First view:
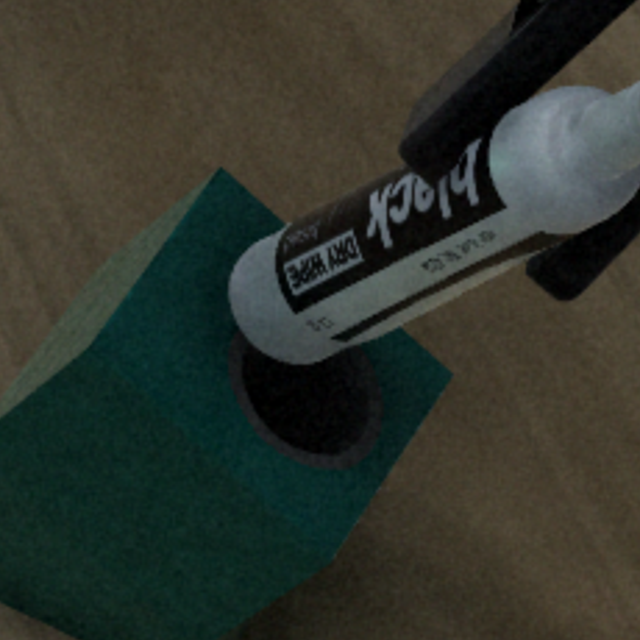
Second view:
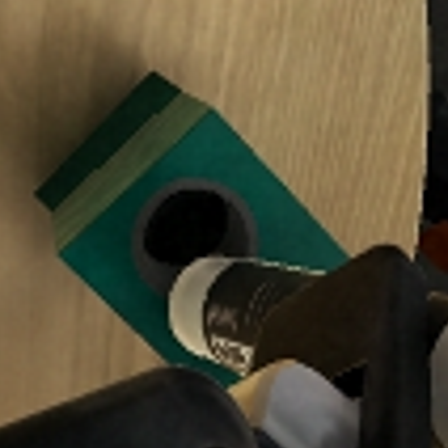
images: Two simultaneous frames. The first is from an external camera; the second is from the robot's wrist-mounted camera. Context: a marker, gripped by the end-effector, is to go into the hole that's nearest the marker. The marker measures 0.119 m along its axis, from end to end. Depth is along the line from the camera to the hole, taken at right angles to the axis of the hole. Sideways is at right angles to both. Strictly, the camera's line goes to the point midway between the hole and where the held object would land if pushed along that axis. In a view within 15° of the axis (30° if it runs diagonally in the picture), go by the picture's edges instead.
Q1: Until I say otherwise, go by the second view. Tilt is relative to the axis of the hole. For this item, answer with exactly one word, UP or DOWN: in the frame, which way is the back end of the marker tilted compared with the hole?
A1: UP

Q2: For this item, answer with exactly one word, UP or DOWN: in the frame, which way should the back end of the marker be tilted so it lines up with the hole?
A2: DOWN

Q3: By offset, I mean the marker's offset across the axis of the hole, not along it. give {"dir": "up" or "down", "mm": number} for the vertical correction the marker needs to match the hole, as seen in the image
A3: {"dir": "up", "mm": 11.2}

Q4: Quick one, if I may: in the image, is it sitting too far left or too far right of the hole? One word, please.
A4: right

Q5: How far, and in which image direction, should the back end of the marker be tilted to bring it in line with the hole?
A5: 10.3° to the left

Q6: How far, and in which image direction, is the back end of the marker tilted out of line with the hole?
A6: 10.3° to the right
